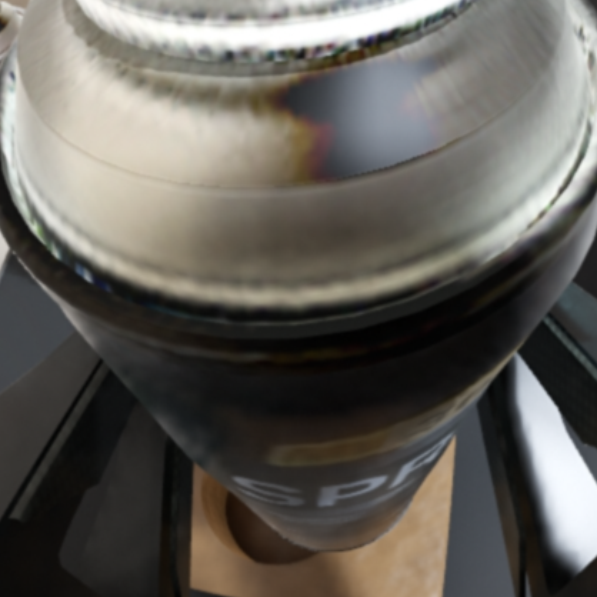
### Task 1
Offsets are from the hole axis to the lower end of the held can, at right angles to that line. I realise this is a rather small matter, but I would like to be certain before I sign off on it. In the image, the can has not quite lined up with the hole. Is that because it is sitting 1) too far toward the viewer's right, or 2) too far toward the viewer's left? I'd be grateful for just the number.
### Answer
1

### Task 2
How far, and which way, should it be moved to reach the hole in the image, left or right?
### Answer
23 mm left

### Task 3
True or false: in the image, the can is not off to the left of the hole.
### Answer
True

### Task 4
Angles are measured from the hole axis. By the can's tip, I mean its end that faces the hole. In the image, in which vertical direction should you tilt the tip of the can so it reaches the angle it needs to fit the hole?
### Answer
Down

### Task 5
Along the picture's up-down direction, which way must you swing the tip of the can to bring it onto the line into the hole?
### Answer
Downward

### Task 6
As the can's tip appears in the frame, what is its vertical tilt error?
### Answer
Tip tilted up

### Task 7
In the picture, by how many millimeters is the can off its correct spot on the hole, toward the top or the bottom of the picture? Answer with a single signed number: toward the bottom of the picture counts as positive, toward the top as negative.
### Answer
-1 mm

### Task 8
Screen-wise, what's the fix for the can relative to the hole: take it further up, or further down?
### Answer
Take it further down on the screen.

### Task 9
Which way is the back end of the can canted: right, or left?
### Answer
It's canted right.

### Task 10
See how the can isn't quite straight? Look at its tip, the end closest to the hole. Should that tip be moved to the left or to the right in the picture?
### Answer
Right

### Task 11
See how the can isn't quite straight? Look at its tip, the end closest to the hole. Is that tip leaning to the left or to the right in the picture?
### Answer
Left
